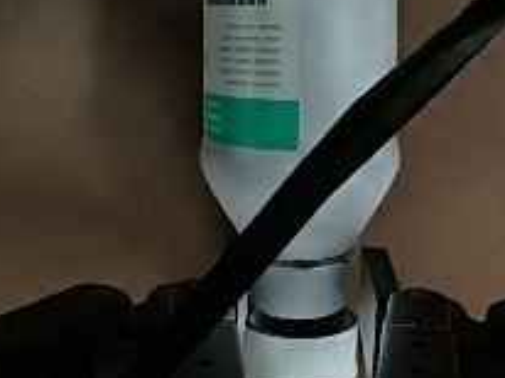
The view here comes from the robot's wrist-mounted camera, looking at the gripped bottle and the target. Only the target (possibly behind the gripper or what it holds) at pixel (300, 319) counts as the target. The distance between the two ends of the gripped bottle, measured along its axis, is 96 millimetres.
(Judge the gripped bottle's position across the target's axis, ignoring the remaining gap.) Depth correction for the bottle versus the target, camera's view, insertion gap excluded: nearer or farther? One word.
farther
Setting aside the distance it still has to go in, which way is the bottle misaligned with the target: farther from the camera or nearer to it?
Nearer
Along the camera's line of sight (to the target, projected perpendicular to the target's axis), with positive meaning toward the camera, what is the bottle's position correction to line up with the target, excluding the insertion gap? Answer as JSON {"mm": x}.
{"mm": -3}
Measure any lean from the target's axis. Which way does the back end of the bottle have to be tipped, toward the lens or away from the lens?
Away from the lens
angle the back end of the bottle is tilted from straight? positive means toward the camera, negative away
+5°
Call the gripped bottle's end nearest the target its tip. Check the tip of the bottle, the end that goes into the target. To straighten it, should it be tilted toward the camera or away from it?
Toward the camera
